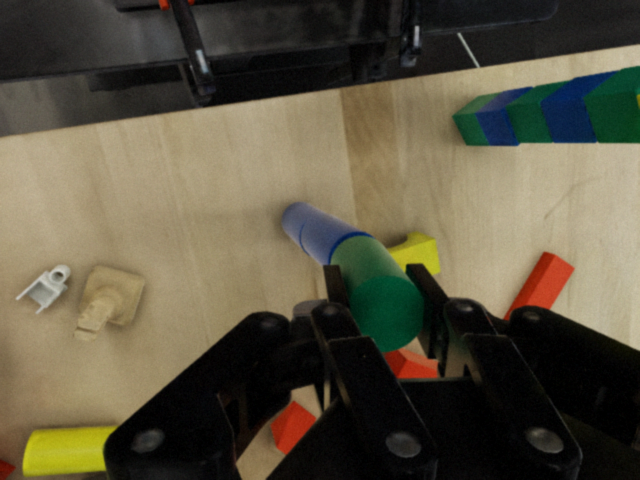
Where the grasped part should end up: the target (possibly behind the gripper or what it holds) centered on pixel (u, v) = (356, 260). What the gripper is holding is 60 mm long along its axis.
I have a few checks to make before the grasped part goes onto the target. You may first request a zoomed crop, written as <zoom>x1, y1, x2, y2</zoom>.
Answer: <zoom>280, 140, 490, 350</zoom>
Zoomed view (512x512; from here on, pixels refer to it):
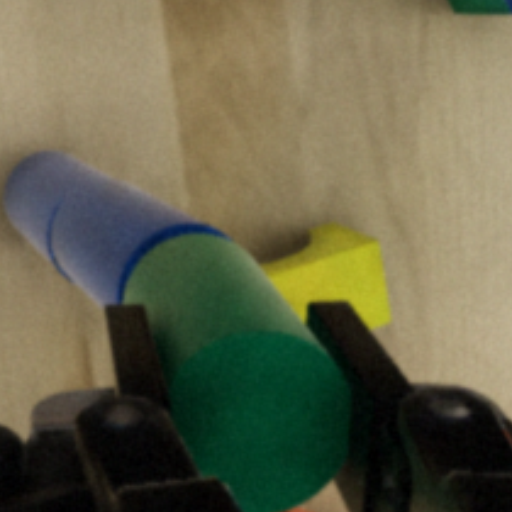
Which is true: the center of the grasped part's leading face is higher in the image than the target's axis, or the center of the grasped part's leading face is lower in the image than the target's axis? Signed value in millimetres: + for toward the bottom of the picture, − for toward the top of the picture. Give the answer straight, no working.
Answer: 0
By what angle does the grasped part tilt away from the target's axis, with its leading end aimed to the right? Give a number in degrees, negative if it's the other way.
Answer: 13
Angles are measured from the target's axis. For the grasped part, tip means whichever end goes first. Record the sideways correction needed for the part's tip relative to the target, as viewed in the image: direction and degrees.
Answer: Left, 13°
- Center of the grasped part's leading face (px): (195, 303)
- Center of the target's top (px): (185, 292)
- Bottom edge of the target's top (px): (184, 360)
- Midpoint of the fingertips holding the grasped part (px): (222, 355)
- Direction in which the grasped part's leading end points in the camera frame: [-0.06, -0.25, 0.97]
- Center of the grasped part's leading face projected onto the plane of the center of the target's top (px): (183, 294)
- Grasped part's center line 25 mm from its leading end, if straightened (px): (247, 341)
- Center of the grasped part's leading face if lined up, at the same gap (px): (197, 301)
